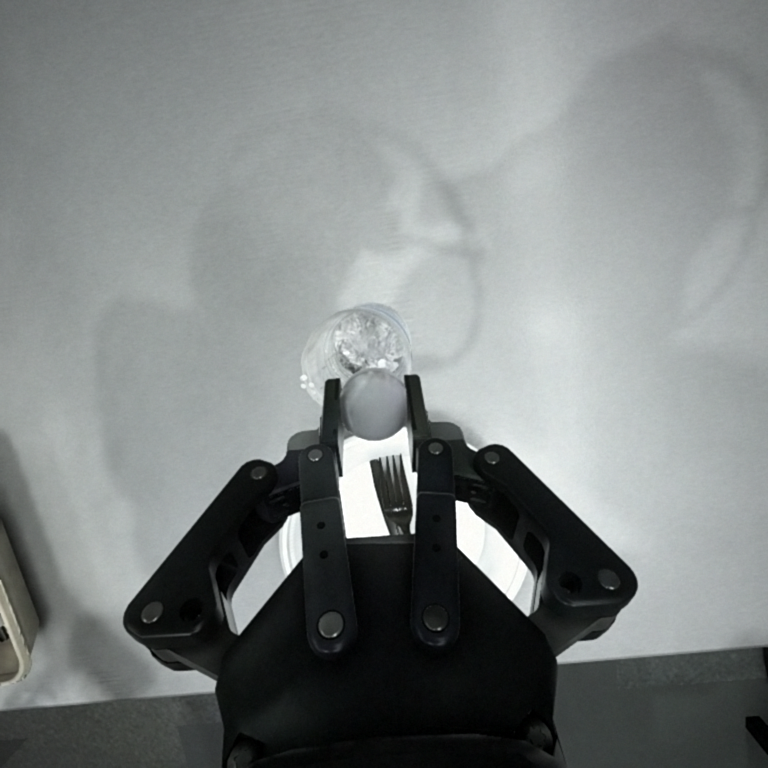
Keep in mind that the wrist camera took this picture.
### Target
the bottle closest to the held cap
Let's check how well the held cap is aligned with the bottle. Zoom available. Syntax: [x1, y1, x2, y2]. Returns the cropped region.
[270, 310, 450, 490]
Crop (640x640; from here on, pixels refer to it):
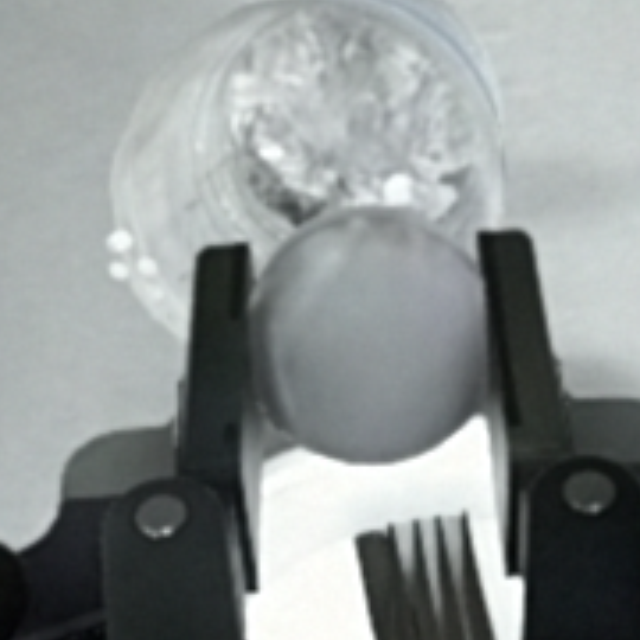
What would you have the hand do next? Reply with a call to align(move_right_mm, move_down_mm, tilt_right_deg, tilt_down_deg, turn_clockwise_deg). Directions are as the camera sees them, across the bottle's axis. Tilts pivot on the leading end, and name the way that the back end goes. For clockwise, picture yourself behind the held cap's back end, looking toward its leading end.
align(-13.4, -6.9, -4, 1, 0)
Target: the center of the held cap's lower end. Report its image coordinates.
[370, 323]
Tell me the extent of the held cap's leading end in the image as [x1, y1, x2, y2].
[248, 202, 492, 440]
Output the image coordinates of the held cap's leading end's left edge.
[248, 323]
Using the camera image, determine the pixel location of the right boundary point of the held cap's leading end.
[492, 322]
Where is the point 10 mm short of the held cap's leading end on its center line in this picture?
[370, 341]
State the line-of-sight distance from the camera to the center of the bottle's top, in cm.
19.8 cm
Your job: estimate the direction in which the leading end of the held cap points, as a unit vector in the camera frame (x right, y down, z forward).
[-0.02, -0.18, 0.98]
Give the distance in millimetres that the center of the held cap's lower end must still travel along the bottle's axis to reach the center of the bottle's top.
Can't tell exactly from nearly end-on: probably 0 to 18 mm. A look from the side would help.
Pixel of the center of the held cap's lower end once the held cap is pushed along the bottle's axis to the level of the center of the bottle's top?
[374, 309]
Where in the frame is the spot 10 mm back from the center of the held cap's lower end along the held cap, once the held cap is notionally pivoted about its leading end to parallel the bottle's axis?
[365, 343]
